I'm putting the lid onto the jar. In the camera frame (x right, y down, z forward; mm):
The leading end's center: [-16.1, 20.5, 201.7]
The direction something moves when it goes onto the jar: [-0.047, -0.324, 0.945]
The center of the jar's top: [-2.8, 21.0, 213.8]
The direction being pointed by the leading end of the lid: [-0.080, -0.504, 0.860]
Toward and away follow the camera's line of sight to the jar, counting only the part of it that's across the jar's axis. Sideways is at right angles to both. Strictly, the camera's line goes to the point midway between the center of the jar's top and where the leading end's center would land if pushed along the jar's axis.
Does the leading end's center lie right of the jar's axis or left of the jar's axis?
Left
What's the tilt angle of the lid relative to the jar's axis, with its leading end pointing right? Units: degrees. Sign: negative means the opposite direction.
-2
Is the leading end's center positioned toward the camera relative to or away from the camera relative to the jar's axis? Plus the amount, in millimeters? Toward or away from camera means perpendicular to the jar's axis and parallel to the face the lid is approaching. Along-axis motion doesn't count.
Toward, 4.4 mm
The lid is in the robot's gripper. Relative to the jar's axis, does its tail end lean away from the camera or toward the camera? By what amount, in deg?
Away, 11°
